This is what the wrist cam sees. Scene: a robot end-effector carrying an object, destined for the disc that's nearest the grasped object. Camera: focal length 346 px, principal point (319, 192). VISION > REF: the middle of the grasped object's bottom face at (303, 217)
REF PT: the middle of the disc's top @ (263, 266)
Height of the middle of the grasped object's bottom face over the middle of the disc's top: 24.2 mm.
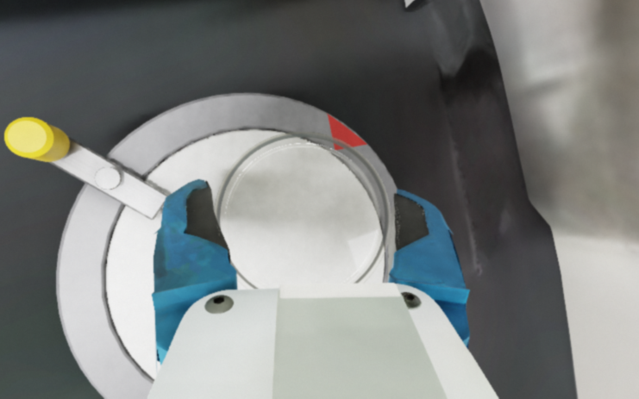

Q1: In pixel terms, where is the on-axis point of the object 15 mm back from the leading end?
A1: (303, 214)
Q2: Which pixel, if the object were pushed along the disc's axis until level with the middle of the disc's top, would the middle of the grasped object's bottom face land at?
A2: (292, 215)
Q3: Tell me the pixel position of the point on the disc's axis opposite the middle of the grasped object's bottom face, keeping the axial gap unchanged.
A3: (270, 275)
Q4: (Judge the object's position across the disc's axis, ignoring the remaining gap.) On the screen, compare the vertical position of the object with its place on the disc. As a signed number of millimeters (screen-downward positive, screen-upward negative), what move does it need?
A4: +31 mm
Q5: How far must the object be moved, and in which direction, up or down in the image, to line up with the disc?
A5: 31 mm down
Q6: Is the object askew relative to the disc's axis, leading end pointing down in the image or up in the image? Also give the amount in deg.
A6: down, 10°
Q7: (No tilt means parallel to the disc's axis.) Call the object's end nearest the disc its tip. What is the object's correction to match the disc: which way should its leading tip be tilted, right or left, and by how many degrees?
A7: Left, 15 degrees
